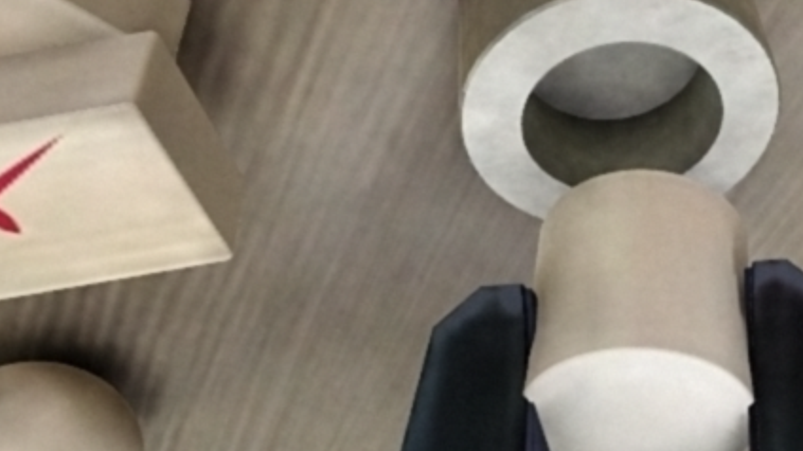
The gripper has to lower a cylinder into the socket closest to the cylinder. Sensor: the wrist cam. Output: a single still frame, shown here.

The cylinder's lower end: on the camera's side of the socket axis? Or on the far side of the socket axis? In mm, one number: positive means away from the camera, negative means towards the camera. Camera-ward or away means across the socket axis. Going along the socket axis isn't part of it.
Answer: 4.8

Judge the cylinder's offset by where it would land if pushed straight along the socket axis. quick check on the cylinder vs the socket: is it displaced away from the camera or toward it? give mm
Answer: away from the camera, 4.8 mm

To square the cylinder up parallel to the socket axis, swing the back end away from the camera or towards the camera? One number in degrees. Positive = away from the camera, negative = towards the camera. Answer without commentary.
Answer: 3.2

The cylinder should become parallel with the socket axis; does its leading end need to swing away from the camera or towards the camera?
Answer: towards

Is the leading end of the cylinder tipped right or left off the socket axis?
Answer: right

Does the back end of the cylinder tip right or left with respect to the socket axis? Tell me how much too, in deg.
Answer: 8.1 degrees left

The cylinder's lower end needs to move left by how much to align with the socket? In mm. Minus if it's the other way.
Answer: 0.1

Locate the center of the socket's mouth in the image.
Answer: (623, 123)

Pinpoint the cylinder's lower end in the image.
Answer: (643, 244)

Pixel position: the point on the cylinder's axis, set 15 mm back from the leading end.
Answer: (641, 328)

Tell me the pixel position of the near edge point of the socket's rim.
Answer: (610, 43)

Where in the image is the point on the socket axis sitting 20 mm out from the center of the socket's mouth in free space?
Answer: (639, 220)

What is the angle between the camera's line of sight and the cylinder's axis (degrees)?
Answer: 46.6

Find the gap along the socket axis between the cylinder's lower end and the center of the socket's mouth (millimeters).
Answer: 20.3

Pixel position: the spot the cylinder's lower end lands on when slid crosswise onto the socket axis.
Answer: (639, 222)

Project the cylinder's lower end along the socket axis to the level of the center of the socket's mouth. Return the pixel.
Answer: (627, 146)

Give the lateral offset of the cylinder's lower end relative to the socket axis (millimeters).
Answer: 4.8
